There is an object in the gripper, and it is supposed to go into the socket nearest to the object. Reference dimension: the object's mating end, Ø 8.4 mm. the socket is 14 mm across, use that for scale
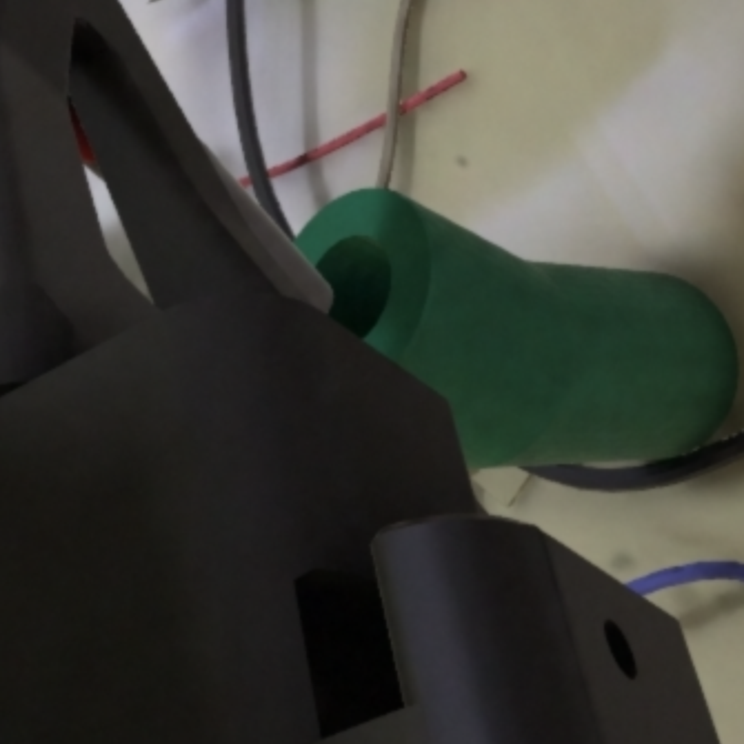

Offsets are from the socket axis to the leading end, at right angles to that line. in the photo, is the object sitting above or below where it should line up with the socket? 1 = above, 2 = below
2

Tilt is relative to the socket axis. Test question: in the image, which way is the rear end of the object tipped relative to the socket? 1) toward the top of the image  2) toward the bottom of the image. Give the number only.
1

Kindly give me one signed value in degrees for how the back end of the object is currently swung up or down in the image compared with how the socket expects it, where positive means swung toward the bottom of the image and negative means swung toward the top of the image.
-13°

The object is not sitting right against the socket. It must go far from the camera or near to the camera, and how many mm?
Far from the camera, by 4 mm.
